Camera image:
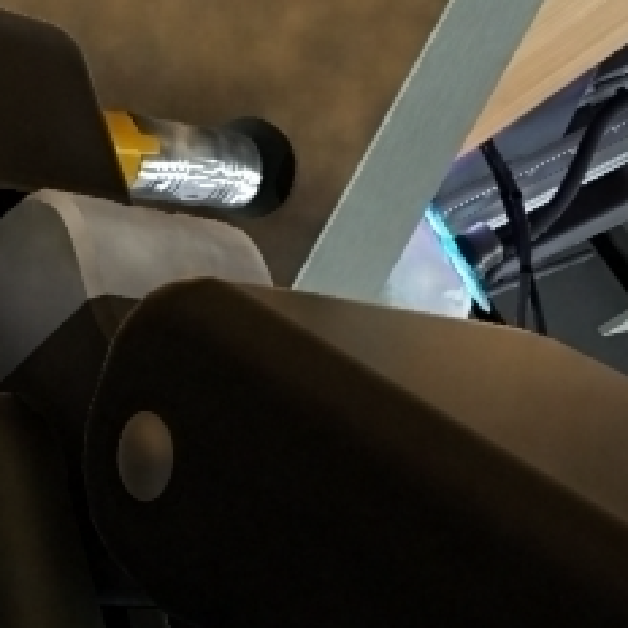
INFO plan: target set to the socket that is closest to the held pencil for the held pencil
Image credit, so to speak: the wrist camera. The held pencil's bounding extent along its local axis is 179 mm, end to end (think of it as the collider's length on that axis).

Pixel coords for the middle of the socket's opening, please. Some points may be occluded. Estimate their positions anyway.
[246, 167]

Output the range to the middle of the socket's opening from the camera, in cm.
13.3 cm

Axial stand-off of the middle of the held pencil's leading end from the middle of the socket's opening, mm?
3.5 mm

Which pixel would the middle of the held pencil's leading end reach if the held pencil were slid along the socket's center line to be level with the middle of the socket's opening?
[250, 174]

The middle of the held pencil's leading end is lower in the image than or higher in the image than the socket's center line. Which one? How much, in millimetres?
0.6 mm lower

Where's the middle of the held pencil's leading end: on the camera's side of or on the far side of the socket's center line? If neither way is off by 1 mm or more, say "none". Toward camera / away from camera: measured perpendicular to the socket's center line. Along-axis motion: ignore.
none

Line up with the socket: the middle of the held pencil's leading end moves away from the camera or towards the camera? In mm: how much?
0.5 mm away

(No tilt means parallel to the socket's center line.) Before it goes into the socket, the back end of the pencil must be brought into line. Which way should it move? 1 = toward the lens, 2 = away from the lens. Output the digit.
1
